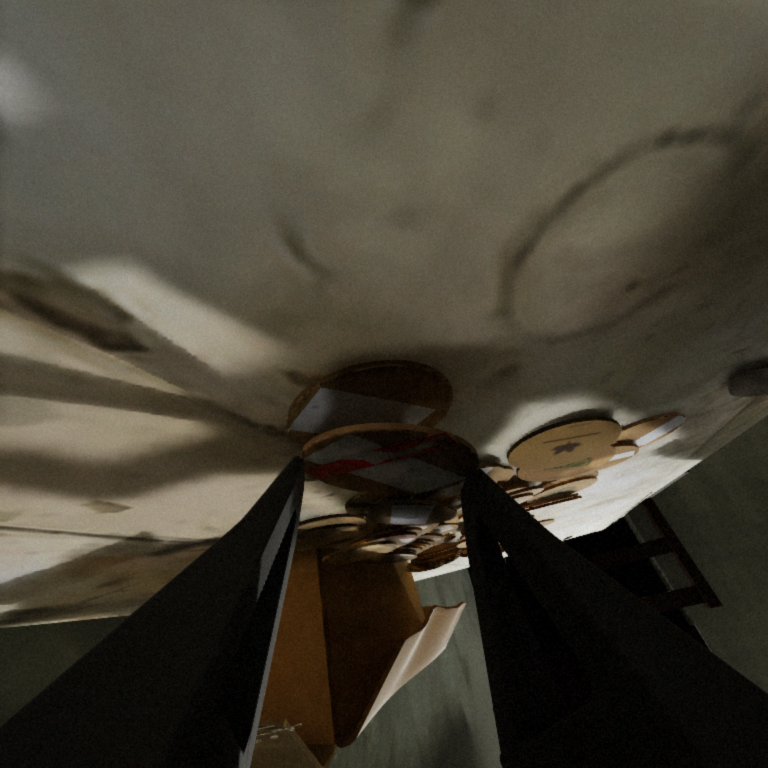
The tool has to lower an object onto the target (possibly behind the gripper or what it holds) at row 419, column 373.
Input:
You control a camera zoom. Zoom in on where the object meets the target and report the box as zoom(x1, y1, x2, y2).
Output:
zoom(220, 230, 550, 560)
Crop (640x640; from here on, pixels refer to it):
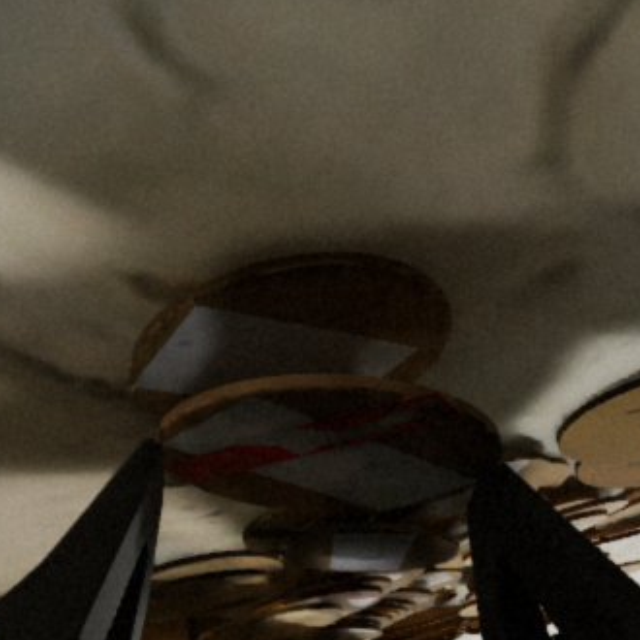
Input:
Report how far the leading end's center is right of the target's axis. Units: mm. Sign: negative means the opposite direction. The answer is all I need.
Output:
1.9
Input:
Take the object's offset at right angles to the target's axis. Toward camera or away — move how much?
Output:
4.3 mm toward the camera.
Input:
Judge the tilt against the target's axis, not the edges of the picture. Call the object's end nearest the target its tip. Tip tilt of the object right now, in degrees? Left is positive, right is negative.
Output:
-13.5°
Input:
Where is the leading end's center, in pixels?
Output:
(328, 452)
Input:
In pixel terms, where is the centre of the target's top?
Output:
(297, 366)
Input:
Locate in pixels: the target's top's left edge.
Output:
(137, 403)
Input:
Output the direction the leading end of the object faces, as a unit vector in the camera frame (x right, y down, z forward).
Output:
[0.03, -0.82, 0.56]
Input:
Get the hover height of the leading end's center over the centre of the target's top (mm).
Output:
14.7 mm
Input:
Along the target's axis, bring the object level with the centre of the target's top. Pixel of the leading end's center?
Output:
(310, 375)
